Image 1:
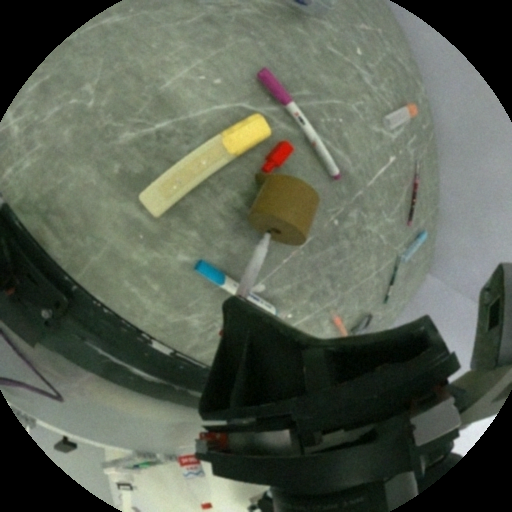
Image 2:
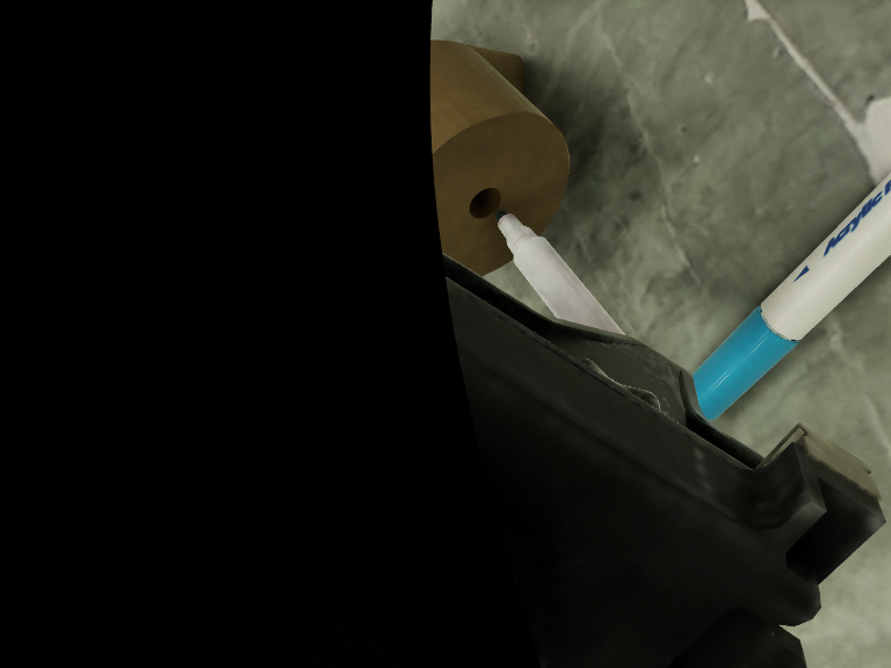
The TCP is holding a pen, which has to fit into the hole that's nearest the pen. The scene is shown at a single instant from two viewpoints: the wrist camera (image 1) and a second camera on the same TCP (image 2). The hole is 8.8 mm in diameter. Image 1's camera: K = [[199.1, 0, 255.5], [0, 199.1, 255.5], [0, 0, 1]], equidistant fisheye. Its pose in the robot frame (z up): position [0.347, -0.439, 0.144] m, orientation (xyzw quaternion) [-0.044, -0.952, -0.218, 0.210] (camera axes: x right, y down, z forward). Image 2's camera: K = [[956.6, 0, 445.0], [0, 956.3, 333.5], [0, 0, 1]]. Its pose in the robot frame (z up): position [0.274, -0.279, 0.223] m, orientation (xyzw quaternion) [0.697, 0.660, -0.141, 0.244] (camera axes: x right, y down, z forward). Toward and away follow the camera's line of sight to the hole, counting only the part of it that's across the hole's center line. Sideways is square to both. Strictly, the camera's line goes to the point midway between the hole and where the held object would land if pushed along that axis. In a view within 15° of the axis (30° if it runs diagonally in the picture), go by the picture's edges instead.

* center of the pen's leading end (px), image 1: [269, 230]
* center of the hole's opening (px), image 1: [276, 230]
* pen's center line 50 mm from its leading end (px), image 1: [243, 290]
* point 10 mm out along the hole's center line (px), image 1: [271, 242]
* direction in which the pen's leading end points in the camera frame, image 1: [0.39, -0.88, 0.27]
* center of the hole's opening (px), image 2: [485, 203]
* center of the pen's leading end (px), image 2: [499, 213]
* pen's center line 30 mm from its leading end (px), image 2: [561, 290]
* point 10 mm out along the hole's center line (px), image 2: [506, 227]
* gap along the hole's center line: 0.5 mm
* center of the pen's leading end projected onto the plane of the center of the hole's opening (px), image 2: [498, 212]
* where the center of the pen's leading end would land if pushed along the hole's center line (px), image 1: [269, 229]
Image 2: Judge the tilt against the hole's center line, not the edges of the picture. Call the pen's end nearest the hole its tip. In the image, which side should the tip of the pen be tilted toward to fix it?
Left
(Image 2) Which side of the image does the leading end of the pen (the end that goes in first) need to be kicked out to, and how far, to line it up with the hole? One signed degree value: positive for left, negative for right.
2°
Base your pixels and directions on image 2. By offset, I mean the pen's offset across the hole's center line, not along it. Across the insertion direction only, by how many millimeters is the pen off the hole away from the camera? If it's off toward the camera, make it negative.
+5.7 mm
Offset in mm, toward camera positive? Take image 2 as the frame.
-5.7 mm
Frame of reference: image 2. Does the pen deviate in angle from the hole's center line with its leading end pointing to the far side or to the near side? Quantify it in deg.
far side, 2 deg
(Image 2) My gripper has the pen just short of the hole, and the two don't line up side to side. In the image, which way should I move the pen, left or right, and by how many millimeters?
Left, 1.0 mm
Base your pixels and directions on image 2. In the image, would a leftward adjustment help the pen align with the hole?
Yes
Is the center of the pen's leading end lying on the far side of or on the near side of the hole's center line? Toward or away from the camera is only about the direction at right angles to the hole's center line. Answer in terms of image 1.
far side
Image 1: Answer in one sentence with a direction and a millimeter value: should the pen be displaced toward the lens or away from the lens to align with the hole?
It should be displaced 3.6 mm toward the lens.
